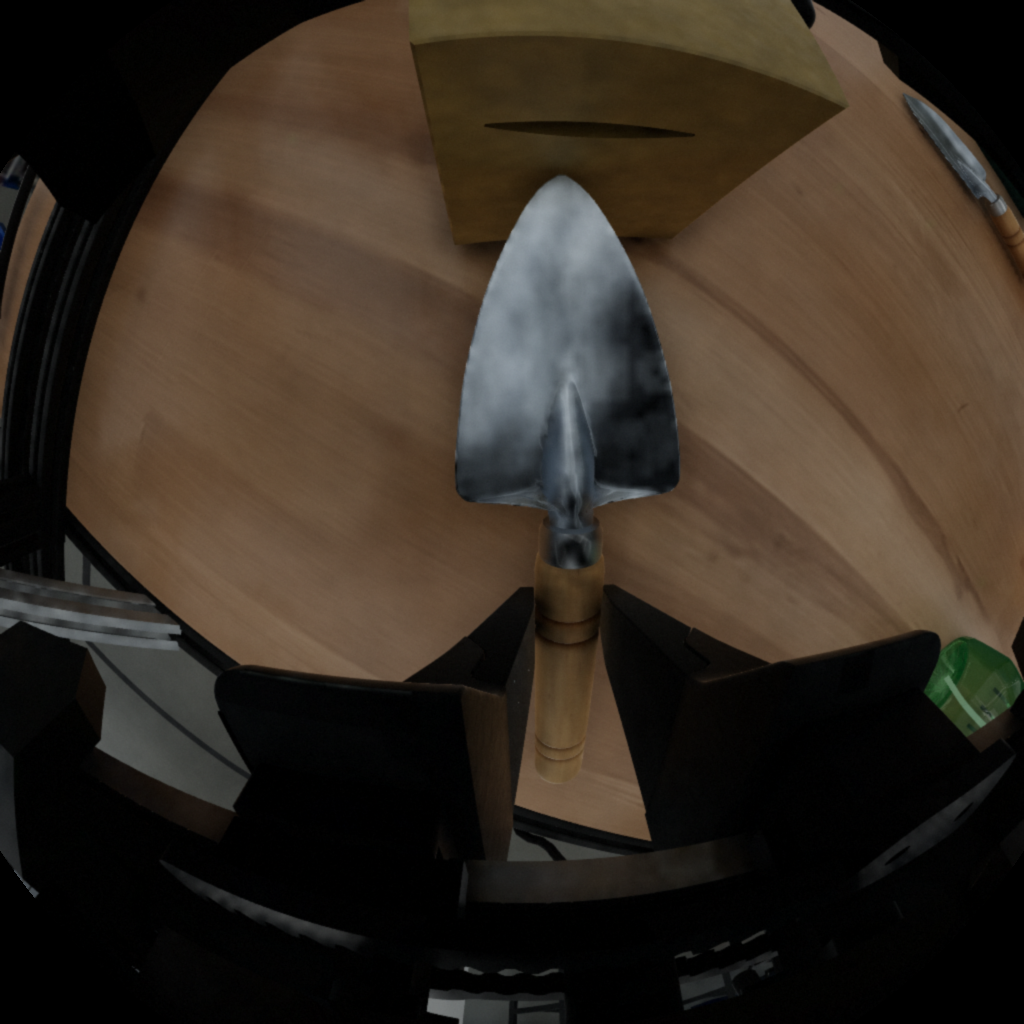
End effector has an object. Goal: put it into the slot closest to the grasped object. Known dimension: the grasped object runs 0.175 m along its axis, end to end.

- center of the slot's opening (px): (593, 130)
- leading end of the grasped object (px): (561, 174)
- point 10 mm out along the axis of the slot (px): (602, 171)
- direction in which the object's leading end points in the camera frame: [-0.03, -0.93, -0.37]
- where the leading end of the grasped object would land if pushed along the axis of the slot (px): (560, 170)
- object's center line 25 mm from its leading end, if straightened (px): (577, 277)
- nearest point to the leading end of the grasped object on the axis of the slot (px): (594, 135)

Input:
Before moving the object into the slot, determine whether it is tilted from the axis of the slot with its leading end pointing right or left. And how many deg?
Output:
6 degrees right

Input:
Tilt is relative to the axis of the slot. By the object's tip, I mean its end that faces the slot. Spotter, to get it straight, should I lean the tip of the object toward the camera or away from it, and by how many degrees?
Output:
Away from the camera, 6°

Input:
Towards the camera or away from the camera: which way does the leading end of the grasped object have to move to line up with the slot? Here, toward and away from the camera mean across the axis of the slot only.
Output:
towards

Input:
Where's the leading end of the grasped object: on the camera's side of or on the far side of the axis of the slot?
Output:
far side

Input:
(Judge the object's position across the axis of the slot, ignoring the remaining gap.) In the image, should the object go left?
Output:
No

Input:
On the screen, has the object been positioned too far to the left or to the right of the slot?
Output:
It has been positioned too far to the left.
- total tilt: 8 degrees
